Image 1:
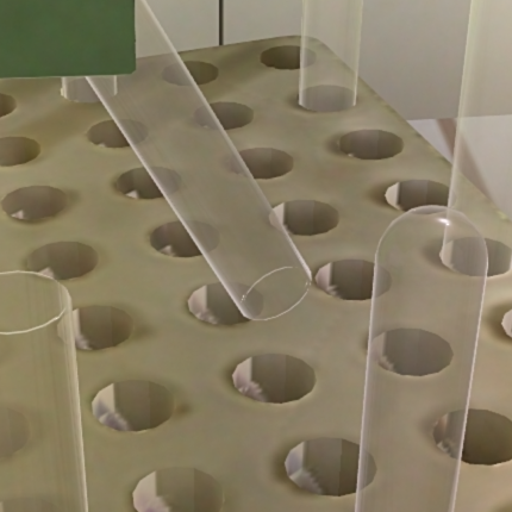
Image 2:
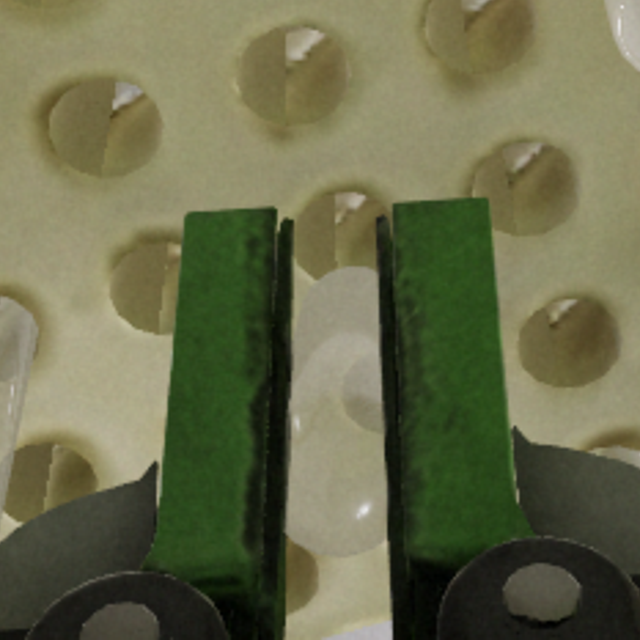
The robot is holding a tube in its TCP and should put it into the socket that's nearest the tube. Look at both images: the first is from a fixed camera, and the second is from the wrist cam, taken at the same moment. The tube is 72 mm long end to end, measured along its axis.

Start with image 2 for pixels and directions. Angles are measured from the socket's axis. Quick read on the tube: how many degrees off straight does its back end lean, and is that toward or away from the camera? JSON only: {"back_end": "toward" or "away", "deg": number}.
{"back_end": "toward", "deg": 28}
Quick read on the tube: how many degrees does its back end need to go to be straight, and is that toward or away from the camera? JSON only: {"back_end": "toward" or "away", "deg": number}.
{"back_end": "away", "deg": 28}
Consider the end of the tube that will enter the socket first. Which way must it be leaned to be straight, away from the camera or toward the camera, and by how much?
Toward the camera, 28°
